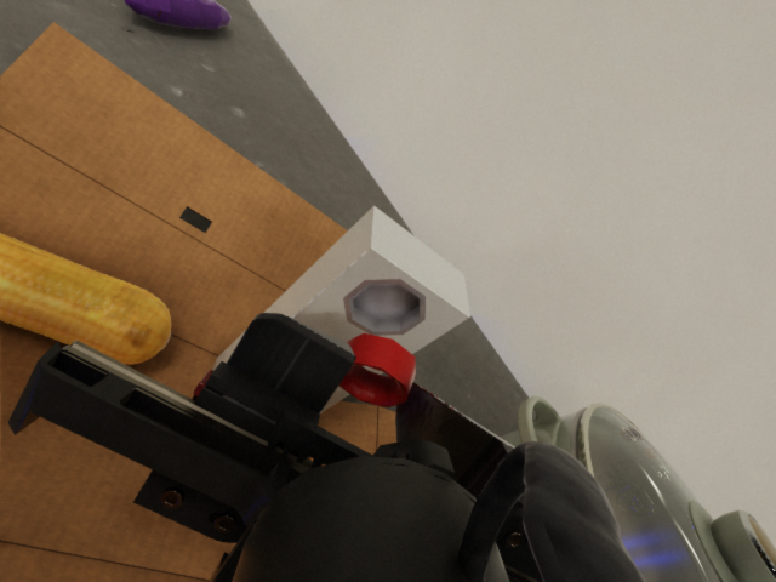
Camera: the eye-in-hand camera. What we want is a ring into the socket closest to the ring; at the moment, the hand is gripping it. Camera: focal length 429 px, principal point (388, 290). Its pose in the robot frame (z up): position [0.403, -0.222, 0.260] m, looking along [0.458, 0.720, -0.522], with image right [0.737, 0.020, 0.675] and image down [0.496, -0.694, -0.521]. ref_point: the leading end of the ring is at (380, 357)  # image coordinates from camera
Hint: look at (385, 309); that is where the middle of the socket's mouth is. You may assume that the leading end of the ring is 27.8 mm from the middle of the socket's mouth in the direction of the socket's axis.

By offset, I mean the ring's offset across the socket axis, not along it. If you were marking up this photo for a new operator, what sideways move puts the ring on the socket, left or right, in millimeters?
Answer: Right, 1.1 mm

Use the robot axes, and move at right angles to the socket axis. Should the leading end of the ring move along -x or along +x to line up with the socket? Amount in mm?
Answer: -x, 0.7 mm

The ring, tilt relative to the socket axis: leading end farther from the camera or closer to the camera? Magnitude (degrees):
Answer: Closer, 4 degrees

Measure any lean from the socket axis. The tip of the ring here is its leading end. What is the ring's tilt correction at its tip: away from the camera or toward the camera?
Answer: The tip needs 4° away from the camera.

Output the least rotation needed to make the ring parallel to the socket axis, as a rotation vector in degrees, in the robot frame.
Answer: [-13, 0, 10]

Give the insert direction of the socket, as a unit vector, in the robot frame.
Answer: [0.00, 1.00, 0.00]

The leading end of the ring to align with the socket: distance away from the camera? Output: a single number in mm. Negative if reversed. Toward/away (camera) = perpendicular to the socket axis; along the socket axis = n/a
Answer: -2.4

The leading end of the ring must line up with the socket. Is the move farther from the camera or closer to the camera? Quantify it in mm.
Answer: Closer, 2.4 mm

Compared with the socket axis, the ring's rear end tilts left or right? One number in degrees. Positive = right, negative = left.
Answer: -16

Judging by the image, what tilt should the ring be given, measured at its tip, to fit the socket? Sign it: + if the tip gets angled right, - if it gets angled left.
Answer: -16°
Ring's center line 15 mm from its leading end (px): (370, 385)
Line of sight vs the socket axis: 46 degrees
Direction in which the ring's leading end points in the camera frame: [0.29, -0.70, 0.65]
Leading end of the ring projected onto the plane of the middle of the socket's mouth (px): (382, 312)
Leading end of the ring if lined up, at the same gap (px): (383, 354)
